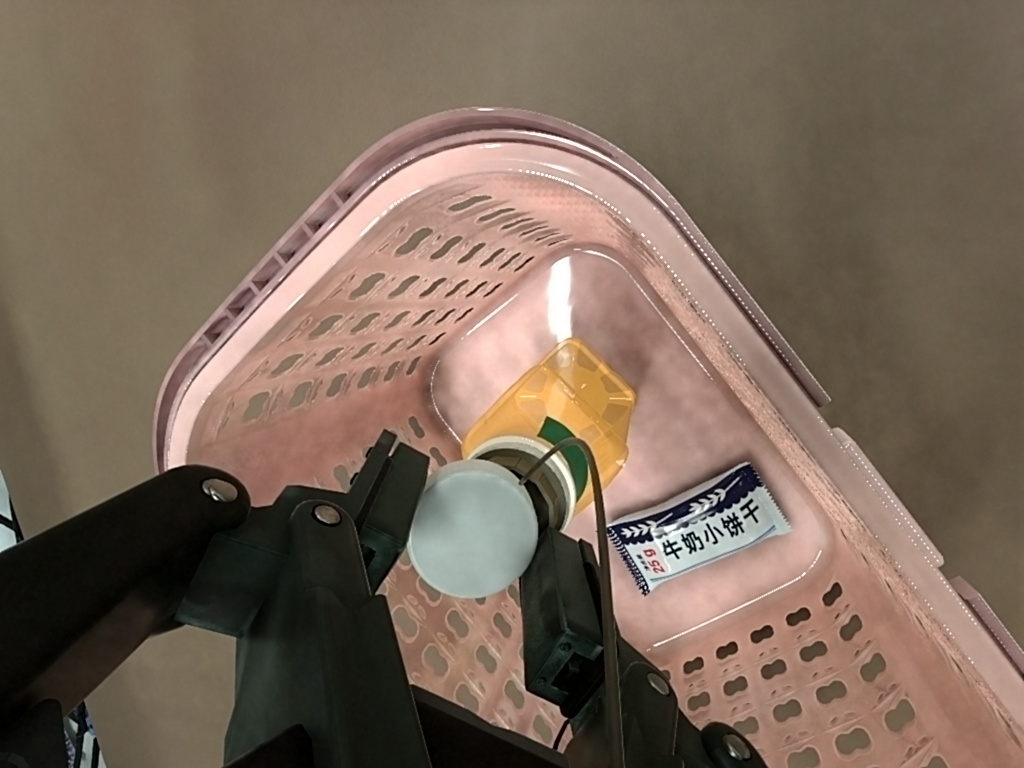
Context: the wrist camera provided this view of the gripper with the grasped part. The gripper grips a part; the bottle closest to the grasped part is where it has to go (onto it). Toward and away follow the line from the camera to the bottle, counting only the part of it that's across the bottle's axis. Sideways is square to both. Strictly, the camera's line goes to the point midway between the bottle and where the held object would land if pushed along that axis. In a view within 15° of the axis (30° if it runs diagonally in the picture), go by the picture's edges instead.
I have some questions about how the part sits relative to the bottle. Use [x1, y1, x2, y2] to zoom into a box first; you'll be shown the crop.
[400, 410, 610, 620]
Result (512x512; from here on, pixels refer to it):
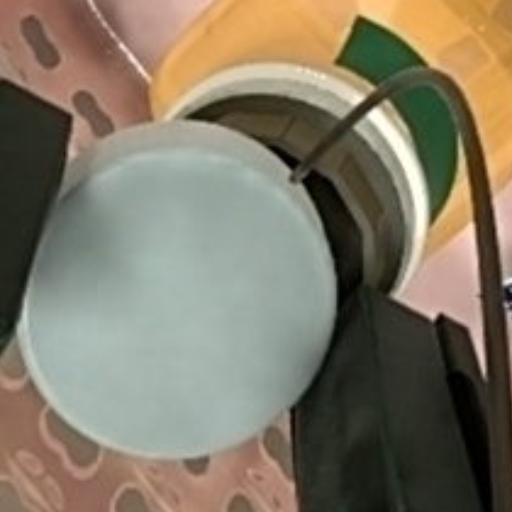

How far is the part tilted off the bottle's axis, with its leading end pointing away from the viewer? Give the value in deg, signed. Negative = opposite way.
18

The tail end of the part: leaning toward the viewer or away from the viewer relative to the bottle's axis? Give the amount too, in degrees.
Toward, 18°

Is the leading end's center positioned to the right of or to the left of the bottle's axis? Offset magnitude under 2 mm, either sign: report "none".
Left

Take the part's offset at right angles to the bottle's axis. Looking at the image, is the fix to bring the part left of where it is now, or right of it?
The fix is to bring it right.
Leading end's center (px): [173, 270]
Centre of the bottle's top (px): [252, 251]
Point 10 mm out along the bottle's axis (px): [231, 287]
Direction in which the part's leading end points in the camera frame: [-0.13, -0.09, 0.99]
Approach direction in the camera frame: [0.25, -0.23, 0.94]
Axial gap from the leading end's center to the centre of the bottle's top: 9.7 mm
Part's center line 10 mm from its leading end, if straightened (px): [146, 309]
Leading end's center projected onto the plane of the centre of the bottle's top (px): [196, 237]
